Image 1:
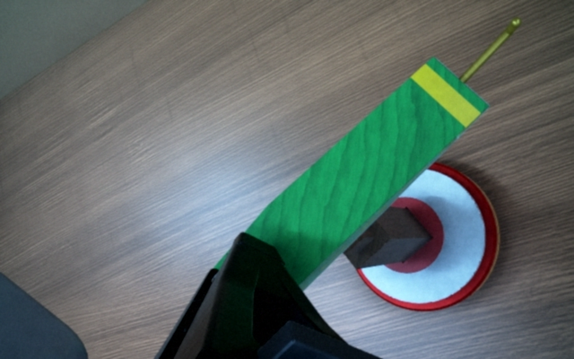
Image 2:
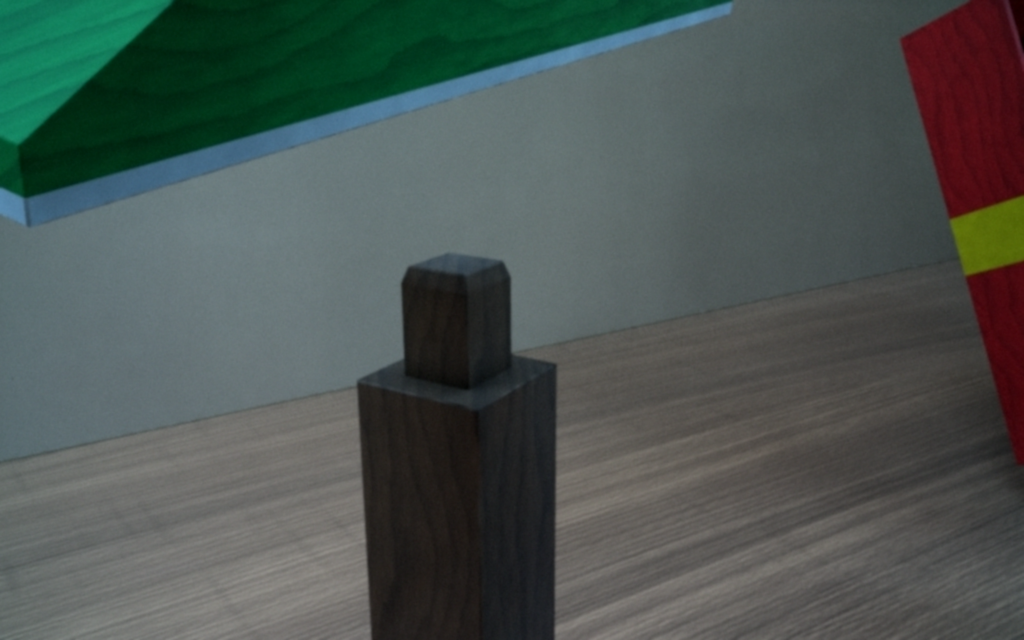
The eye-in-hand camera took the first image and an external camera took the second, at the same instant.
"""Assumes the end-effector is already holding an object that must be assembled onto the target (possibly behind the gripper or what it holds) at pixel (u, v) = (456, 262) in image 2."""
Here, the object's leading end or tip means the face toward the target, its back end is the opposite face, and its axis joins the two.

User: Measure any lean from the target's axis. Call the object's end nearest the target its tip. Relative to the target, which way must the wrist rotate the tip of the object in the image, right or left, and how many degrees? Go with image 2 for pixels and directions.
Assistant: Right, 6 degrees
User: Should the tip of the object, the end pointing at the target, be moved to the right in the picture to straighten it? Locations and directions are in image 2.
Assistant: Yes
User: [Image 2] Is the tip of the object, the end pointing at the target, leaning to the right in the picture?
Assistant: No
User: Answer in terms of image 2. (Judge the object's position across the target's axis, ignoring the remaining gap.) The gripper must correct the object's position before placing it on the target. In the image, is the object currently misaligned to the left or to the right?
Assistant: To the right
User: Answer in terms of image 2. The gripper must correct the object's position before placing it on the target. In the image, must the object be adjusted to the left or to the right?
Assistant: To the left
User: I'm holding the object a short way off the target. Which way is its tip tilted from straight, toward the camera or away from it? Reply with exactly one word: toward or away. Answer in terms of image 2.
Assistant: away
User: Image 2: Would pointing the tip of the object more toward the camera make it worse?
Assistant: No
